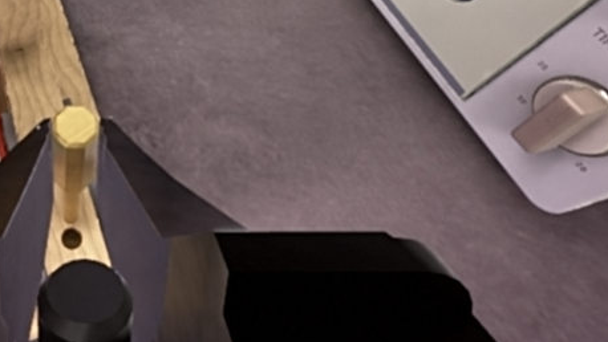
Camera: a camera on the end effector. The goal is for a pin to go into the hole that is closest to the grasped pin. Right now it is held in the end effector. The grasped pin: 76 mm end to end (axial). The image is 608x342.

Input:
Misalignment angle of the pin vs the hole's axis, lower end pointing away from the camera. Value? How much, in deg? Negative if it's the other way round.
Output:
0
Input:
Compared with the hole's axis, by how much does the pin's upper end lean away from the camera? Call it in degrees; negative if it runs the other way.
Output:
0
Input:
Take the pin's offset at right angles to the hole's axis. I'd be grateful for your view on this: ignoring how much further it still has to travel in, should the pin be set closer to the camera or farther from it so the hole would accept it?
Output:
closer
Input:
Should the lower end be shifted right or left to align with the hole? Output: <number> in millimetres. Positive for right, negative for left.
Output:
1.0
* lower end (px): [70, 216]
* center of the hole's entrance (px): [71, 238]
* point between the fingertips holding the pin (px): [74, 137]
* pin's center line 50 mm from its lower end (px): [73, 164]
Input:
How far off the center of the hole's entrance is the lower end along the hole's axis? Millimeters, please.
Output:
Can't tell exactly when looking along the axis: roughly 0 to 4 mm. A side view would settle it.
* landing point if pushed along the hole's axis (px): [70, 217]
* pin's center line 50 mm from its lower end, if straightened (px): [73, 165]
